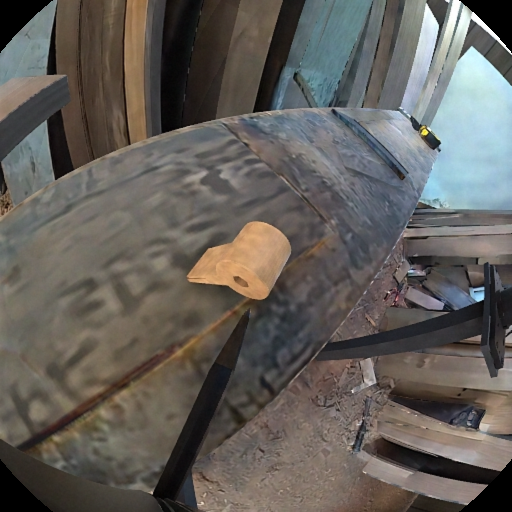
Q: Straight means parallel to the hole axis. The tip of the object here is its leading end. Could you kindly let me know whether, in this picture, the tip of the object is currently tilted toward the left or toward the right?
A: The tip is tilted toward the left.
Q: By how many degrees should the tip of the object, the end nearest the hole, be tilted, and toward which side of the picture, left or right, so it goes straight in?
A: 7° to the right
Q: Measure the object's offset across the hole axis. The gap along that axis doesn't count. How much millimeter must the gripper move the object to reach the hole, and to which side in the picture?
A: 6.9 mm to the left
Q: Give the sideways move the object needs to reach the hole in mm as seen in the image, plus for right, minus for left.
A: -6.9 mm
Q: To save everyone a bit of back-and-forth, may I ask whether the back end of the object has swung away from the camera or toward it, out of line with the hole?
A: Away
